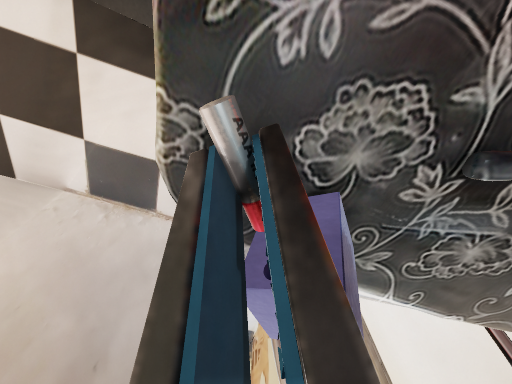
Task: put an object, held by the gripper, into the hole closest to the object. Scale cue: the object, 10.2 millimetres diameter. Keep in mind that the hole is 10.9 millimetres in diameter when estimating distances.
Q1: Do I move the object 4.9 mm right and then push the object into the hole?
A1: No. That move goes the wrong way. Swing the object's back end 3° left and 2° away from the camera, pivoting on its leading end. Move the object 4.9 mm left. Then slide it straight in.

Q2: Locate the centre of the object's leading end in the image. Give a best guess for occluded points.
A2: [266, 224]

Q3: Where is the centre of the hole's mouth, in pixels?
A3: [275, 268]

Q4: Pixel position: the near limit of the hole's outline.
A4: [280, 278]

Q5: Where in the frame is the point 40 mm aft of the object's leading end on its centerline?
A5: [222, 116]

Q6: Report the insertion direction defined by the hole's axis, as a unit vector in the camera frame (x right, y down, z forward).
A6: [0.39, 0.81, 0.44]

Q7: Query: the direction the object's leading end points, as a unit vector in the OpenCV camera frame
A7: [0.33, 0.81, 0.48]
